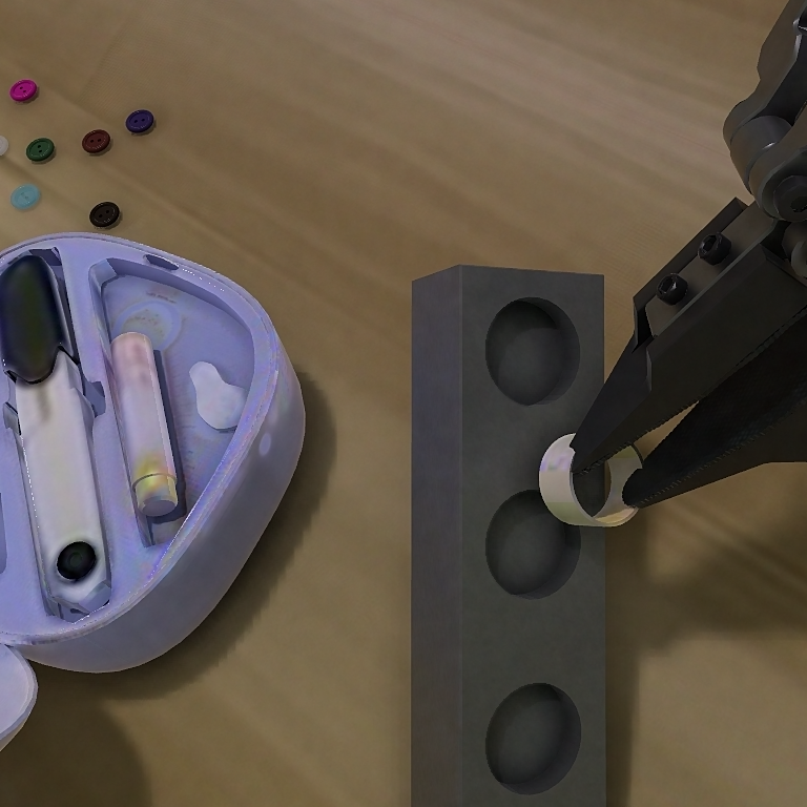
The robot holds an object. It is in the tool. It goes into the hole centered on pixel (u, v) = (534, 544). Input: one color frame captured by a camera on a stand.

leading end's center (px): (577, 479)
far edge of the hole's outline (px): (580, 551)
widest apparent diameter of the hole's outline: 111 px
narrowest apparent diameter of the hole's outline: 95 px
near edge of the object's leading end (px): (539, 472)
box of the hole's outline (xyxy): [485, 489, 580, 599]
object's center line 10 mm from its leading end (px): (606, 478)
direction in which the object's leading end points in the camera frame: [-0.43, 0.08, 0.90]
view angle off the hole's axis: 31.2 degrees
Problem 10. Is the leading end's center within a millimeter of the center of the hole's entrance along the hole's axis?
no
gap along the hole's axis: 5.0 mm
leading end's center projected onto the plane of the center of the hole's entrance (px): (564, 477)
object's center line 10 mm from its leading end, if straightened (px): (604, 481)
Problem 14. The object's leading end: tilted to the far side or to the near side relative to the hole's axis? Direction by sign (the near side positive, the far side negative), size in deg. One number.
+2.1
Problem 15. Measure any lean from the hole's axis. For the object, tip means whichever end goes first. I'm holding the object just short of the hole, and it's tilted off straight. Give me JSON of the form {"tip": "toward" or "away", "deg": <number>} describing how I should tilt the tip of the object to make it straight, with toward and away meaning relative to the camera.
{"tip": "away", "deg": 2.1}
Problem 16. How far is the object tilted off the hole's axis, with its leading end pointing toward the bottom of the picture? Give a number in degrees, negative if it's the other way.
+4.1
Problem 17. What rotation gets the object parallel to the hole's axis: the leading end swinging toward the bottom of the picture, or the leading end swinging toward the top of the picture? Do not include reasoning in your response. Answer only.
up
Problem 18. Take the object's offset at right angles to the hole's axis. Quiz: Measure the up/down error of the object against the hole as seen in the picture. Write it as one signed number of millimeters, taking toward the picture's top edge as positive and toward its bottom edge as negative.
+15.3 mm
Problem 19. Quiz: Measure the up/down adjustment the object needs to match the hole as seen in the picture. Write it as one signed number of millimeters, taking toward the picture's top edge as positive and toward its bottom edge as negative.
-15.3 mm
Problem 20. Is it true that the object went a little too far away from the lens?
Yes
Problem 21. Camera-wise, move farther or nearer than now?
Nearer
